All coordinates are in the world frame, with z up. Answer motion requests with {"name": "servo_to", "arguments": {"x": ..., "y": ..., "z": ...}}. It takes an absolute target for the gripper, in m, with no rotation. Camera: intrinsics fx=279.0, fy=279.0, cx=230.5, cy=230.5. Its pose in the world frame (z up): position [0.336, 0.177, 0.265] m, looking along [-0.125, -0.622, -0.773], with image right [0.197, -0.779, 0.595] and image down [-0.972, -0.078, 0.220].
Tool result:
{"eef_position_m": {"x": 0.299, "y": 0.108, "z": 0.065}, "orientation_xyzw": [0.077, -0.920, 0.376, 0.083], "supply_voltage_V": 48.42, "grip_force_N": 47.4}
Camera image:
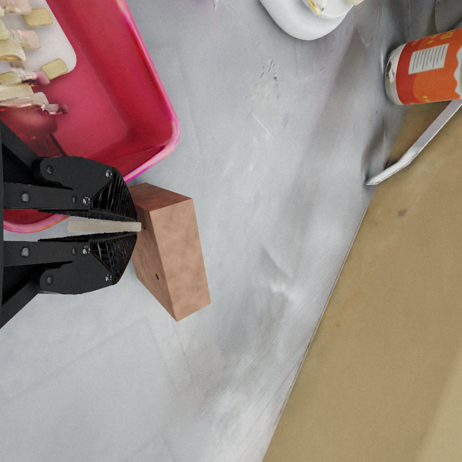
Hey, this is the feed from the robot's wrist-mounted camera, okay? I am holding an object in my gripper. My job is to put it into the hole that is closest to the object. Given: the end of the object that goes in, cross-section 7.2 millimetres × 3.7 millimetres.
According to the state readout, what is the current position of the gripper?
{"x": 0.299, "y": 0.108, "z": 0.065}
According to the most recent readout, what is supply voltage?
48.42 V
